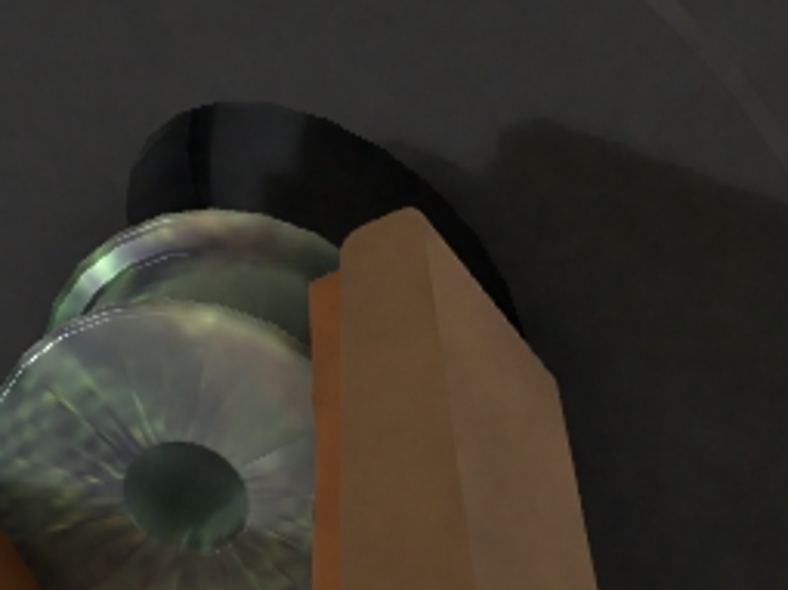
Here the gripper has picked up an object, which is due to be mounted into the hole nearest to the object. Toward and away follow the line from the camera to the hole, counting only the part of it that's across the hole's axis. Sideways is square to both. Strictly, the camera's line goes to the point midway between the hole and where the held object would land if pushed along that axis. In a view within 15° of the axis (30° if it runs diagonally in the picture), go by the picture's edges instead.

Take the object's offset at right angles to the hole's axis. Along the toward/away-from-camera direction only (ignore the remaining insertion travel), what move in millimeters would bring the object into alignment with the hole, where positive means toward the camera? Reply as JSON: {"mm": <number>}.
{"mm": -0.7}
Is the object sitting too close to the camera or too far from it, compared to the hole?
Too close
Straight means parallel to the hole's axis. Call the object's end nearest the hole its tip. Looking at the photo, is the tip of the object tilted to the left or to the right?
To the left.
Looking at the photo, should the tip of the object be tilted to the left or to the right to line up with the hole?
To the right.
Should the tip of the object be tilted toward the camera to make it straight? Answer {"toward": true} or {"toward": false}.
{"toward": true}
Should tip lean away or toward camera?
toward
